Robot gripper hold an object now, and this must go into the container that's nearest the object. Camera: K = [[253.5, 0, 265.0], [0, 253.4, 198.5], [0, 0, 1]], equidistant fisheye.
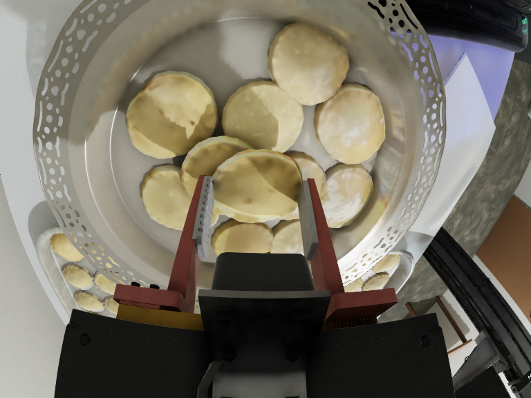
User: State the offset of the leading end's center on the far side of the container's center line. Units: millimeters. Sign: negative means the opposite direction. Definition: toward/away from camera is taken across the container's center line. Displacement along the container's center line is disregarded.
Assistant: 1.6
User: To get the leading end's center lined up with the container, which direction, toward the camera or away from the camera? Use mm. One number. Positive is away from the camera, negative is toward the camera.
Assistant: -1.6
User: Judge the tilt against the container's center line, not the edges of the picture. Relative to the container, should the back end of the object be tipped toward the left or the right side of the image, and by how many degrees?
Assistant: Toward the right side, 8 degrees
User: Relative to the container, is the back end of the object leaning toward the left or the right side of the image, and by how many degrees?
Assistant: Toward the left side, 8 degrees
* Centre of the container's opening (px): [253, 181]
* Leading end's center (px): [255, 189]
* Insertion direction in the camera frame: [-0.17, -0.54, 0.83]
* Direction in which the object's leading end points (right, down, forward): [-0.04, -0.56, 0.83]
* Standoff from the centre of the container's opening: 6.7 mm
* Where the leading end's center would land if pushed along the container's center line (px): [254, 183]
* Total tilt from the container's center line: 8°
